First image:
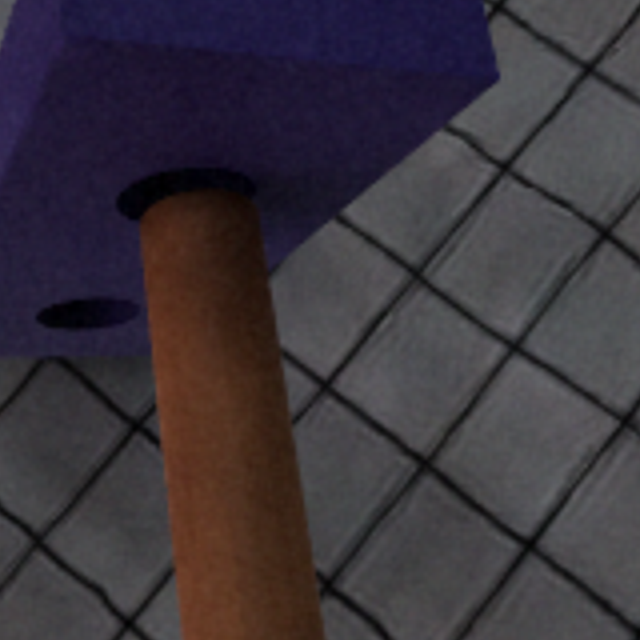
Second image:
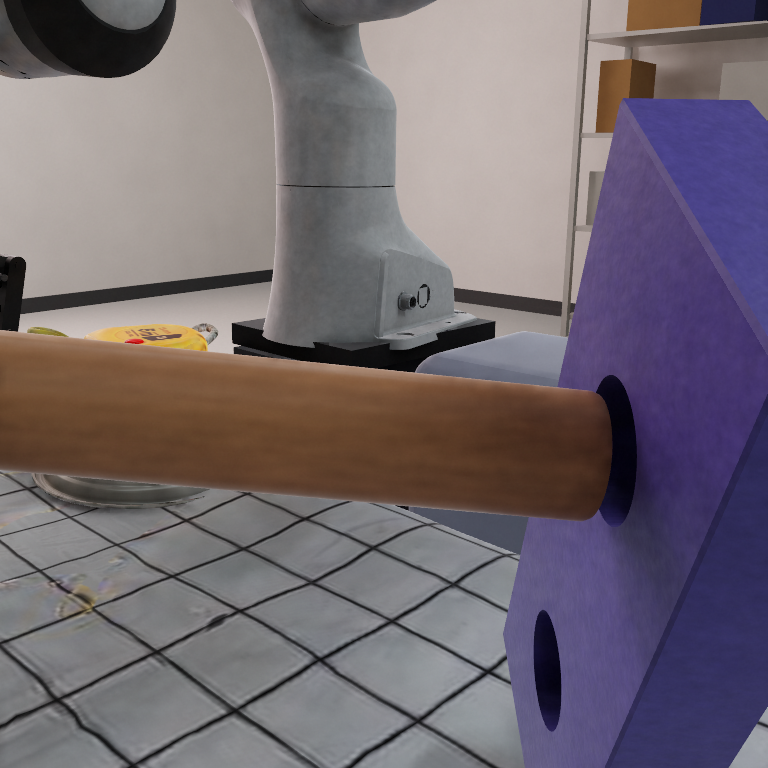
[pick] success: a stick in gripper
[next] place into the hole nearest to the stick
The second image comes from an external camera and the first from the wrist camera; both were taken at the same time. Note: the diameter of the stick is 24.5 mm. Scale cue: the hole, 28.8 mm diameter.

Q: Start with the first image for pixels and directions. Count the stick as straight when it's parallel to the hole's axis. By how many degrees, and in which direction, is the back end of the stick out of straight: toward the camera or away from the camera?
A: 6°, toward the camera
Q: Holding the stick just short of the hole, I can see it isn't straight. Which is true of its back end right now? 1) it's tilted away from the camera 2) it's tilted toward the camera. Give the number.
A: 2
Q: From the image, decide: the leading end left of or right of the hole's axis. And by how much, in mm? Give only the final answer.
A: 2.0 mm right
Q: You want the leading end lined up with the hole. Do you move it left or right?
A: left
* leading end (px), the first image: (198, 217)
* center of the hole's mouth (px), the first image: (186, 198)
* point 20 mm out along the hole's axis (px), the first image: (197, 290)
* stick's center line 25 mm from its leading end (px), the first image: (213, 330)
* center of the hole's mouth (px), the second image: (610, 450)
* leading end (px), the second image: (591, 456)
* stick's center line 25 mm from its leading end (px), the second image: (460, 443)
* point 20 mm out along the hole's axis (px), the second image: (506, 451)
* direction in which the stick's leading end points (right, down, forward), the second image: [0.99, 0.10, 0.09]
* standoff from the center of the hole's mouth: 4.3 mm
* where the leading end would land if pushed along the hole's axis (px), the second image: (613, 456)
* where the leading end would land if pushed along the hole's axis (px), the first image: (196, 197)
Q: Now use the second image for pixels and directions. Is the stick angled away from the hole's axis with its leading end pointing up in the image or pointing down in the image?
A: down
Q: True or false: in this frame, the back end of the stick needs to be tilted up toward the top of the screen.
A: False
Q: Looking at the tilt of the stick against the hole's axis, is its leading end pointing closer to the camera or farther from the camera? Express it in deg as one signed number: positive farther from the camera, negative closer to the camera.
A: 3
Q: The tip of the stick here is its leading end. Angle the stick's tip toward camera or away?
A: toward
